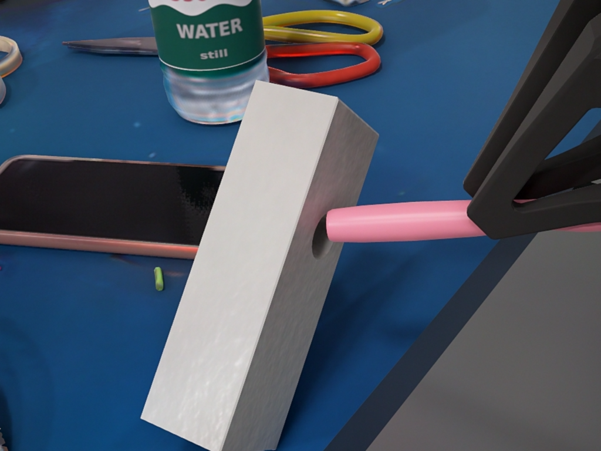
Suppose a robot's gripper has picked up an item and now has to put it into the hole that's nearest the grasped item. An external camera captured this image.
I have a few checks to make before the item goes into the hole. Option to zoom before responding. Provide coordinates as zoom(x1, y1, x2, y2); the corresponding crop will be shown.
zoom(290, 120, 540, 370)
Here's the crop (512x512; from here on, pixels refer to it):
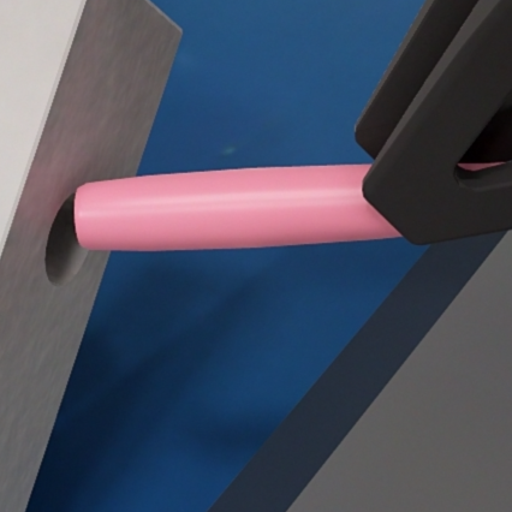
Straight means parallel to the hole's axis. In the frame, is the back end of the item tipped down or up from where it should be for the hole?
up
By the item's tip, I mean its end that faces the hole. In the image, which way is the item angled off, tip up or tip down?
Tip down
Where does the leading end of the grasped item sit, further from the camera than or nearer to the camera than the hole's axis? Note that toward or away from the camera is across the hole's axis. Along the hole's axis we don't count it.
nearer
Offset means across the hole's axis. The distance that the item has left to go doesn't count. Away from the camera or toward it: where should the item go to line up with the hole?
Away from it
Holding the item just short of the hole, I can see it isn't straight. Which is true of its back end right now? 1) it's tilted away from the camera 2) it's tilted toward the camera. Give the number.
1
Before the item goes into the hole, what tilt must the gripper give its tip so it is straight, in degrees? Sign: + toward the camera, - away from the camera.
-12°
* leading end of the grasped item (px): x=81, y=216
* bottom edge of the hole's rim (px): x=56, y=286
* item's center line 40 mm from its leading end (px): x=311, y=204
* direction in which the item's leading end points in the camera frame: [-0.97, 0.05, 0.24]
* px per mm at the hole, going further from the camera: 2.4
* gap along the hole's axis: 4.0 mm
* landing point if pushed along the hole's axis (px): x=61, y=211
